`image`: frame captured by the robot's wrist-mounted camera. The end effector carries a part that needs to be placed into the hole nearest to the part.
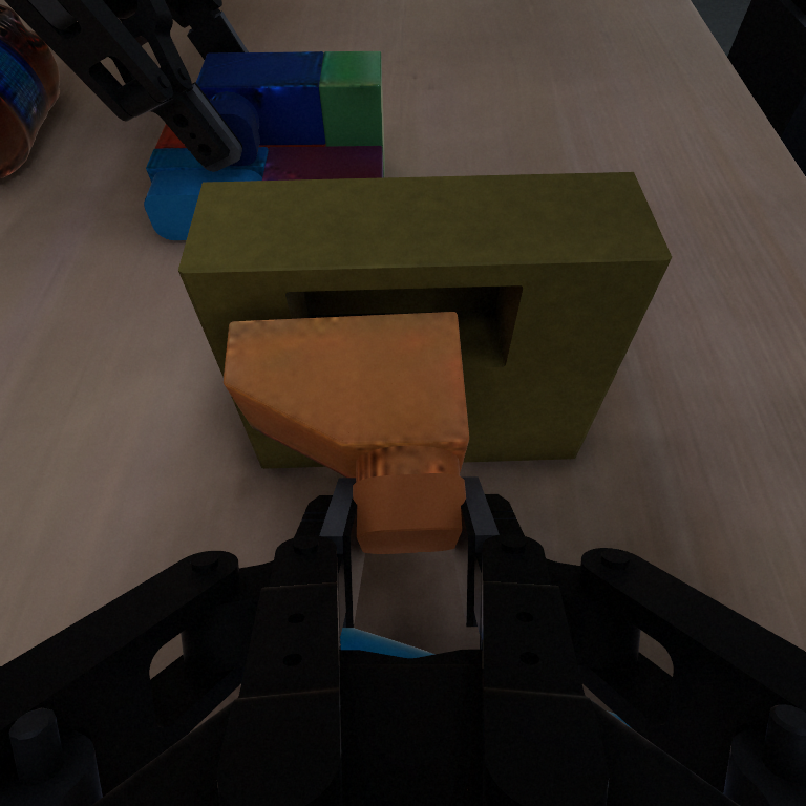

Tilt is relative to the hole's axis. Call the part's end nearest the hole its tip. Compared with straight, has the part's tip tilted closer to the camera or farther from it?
Closer to the camera.
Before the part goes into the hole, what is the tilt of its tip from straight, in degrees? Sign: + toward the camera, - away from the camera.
+10°
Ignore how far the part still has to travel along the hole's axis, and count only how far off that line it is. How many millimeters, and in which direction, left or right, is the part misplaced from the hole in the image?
16.5 mm, left
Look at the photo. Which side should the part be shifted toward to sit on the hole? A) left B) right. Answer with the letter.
B
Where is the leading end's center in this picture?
(348, 345)
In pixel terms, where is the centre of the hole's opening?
(404, 332)
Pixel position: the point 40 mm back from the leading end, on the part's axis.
(349, 477)
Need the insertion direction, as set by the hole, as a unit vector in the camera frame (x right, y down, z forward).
[-0.03, -0.82, 0.58]
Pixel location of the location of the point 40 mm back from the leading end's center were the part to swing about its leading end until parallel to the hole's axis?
(345, 466)
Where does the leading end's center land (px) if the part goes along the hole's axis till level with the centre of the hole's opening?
(348, 332)
